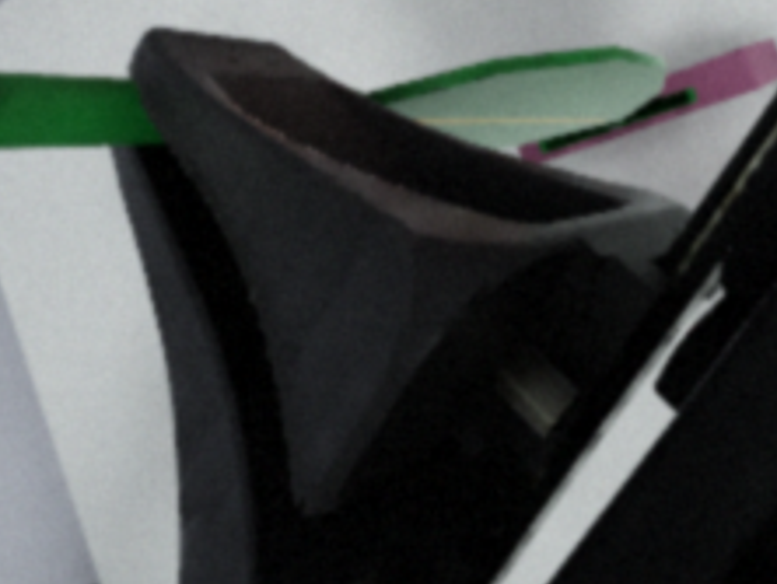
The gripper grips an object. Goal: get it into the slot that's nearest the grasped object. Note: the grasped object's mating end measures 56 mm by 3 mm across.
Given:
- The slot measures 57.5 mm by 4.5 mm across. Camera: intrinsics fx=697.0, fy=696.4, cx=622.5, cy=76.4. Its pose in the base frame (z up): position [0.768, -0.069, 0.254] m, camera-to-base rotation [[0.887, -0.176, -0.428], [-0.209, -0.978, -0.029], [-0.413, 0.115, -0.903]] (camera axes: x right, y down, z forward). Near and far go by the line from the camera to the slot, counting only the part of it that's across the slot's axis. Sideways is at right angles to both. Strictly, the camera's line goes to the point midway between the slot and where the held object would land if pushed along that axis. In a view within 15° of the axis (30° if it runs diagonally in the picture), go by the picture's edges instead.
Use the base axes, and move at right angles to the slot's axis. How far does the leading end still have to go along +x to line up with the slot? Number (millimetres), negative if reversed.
-5.7
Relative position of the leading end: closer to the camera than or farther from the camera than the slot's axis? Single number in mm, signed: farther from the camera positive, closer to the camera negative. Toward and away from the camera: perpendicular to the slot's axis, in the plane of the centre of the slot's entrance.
-6.0
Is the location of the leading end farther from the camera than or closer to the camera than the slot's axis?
Closer
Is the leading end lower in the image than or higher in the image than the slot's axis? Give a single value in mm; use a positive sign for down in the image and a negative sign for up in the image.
-1.2
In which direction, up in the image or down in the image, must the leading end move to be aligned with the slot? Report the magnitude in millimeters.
1.2 mm down
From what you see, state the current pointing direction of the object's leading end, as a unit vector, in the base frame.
[-0.01, -0.17, -0.99]
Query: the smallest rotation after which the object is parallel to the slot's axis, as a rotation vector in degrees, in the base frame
[10, -1, 0]
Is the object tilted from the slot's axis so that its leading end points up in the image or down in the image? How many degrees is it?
9.4° down
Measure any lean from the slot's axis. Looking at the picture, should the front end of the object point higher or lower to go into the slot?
higher
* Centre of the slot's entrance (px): [613, 122]
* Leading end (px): [620, 115]
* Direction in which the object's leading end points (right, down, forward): [0.43, 0.05, 0.90]
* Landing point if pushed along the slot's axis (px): [627, 113]
